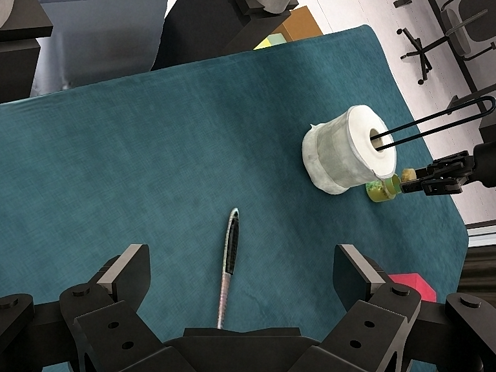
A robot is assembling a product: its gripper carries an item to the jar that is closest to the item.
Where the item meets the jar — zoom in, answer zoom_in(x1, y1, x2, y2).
zoom_in(360, 130, 460, 230)
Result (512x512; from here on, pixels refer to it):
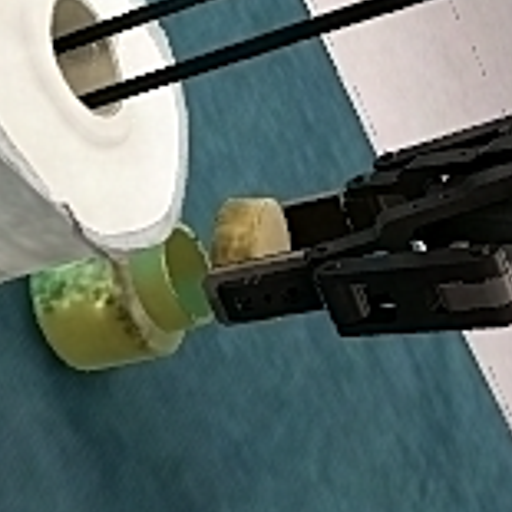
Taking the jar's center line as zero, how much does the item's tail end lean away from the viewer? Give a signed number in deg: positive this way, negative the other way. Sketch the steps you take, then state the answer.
If it were straight, the item would be seen about 68° from end-on
It's seen about 74° from end-on
Its tail end leans 74 - 68 = 6° away from the viewer, so its leading end points toward the viewer
So: 6
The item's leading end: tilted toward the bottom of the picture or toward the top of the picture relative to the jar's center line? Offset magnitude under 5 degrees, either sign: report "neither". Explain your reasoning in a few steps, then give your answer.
Leading end at [231, 261]
10 mm back along its center line: [260, 260]
If it were straight, that would be at [258, 254]
The difference has a component of 6.5 px toward the bottom of the picture
At about 2.65 px/mm, that's 6.5 / 2.65 = 2.5 mm
Its tail end leans asin(2.5 / 10) = 14° that way, so its leading end points toward the top of the picture
So: up
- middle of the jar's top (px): [189, 272]
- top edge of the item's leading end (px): [228, 200]
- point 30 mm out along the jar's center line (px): [266, 251]
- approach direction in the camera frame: [-0.62, 0.26, 0.74]
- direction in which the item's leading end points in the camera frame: [-0.73, 0.03, 0.68]
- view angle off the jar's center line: 67 degrees
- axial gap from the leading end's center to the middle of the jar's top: 17.0 mm
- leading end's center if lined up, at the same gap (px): [232, 261]
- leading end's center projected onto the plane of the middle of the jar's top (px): [188, 273]
